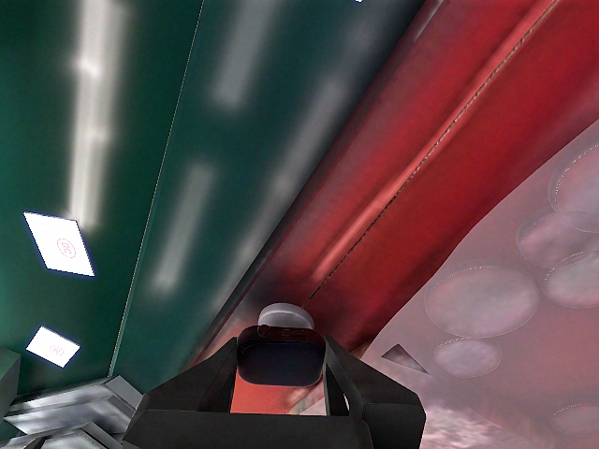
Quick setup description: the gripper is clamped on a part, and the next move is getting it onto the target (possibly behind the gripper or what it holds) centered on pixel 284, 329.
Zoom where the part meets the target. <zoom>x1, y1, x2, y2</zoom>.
<zoom>210, 270, 330, 390</zoom>
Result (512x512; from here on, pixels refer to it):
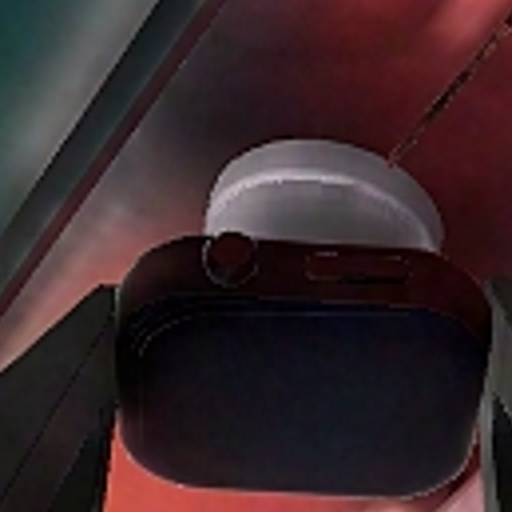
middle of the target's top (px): (319, 254)
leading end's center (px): (303, 326)
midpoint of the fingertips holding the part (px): (302, 326)
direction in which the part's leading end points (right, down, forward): [0.02, -0.60, 0.80]
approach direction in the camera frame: [0.15, -0.59, 0.79]
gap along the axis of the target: 9.4 mm
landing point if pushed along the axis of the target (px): (317, 263)
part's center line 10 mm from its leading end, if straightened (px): (287, 399)
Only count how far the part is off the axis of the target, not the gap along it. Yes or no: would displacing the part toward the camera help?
Yes
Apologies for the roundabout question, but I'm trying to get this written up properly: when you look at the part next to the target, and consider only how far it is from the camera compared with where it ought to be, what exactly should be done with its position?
Move it closer to the camera
